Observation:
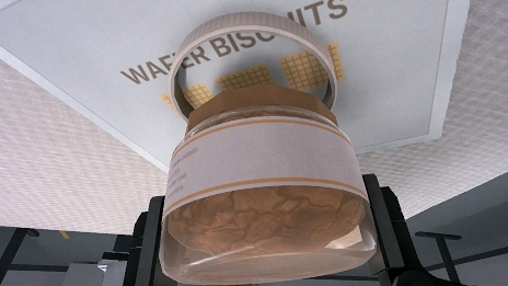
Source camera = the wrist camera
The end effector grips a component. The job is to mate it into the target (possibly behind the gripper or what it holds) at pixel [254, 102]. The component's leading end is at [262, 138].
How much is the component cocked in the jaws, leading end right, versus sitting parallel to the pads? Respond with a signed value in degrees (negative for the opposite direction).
-0.3

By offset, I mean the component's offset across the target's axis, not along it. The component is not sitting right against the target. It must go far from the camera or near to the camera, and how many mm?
Near to the camera, by 11 mm.

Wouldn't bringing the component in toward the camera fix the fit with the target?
Yes

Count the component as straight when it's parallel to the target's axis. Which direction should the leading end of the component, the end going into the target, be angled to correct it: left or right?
right

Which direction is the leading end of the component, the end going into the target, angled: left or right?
left

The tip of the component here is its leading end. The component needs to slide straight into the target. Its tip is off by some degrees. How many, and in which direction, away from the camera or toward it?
2.4 degrees, toward the camera.

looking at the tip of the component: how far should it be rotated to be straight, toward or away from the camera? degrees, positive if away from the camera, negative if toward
+2.4°

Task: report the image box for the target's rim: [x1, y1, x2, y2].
[173, 33, 330, 146]

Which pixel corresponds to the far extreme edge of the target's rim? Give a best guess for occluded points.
[254, 146]

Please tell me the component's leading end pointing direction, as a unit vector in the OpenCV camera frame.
[-0.09, -0.85, 0.52]

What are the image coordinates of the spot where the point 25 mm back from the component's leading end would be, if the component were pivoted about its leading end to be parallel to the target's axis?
[261, 182]

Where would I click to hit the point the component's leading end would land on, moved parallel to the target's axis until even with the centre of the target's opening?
[262, 117]
